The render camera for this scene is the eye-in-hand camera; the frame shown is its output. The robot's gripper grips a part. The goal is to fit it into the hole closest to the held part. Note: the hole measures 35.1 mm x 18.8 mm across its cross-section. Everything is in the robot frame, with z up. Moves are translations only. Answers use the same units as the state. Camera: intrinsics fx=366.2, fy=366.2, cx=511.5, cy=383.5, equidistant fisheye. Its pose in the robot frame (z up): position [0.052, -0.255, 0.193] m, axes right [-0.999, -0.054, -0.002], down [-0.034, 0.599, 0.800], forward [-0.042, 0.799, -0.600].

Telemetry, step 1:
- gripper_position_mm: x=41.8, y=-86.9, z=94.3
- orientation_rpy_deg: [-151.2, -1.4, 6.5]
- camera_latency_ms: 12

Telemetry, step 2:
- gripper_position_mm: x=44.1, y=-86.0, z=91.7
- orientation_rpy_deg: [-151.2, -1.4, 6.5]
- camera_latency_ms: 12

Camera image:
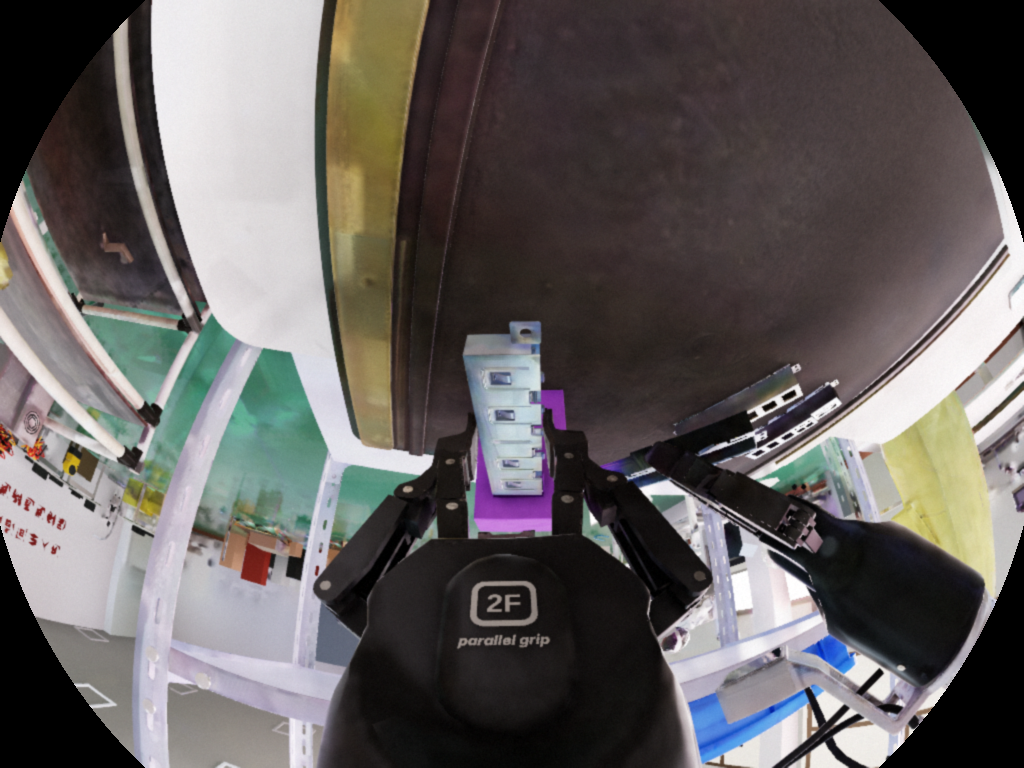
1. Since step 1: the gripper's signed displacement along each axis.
x=2.3, y=0.9, z=-2.6

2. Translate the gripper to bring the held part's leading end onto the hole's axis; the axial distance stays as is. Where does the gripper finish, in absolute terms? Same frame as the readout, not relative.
x=44.4, y=-86.0, z=88.2
